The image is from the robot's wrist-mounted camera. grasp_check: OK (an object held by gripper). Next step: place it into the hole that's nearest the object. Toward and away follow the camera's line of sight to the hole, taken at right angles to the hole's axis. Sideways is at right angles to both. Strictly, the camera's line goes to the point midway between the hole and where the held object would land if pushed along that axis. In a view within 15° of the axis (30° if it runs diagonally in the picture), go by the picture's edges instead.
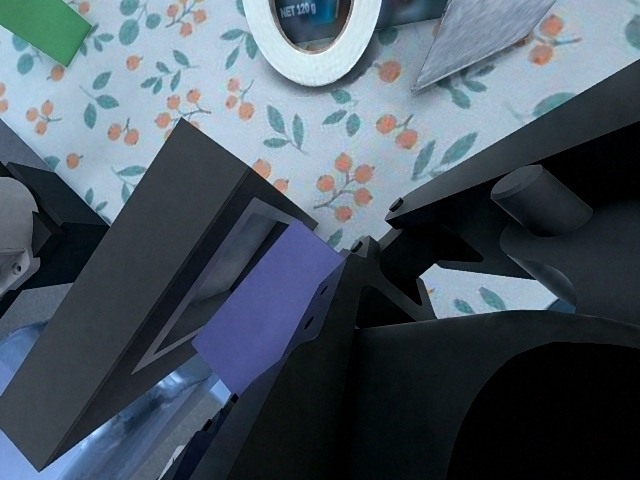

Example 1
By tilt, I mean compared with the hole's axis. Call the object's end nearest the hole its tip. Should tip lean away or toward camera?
toward
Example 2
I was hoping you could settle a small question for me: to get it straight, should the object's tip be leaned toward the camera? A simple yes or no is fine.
Yes
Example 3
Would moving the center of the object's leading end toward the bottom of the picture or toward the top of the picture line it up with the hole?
down
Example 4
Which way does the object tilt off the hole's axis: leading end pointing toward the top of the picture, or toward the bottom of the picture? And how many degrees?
5.0 degrees up
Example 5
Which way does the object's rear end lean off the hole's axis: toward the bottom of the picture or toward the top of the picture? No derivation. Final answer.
down
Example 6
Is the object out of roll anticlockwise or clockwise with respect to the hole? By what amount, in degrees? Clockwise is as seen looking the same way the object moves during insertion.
4.6 degrees clockwise
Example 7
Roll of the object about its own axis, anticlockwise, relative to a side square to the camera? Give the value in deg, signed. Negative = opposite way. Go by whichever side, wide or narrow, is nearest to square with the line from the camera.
17.1
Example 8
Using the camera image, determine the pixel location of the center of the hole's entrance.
(246,272)
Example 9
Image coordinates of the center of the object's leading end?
(274,276)
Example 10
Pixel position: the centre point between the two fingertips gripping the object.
(312,311)
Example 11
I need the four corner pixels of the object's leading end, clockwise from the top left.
(294,216), (319,240), (262,308), (188,343)
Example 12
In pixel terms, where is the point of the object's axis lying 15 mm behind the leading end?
(291,292)
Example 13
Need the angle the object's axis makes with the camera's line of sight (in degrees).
74.7
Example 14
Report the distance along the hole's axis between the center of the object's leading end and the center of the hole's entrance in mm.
14.7 mm
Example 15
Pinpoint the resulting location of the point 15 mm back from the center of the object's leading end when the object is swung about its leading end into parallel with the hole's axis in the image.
(293,291)
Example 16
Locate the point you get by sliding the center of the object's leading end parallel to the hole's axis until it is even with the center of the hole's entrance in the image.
(255,261)
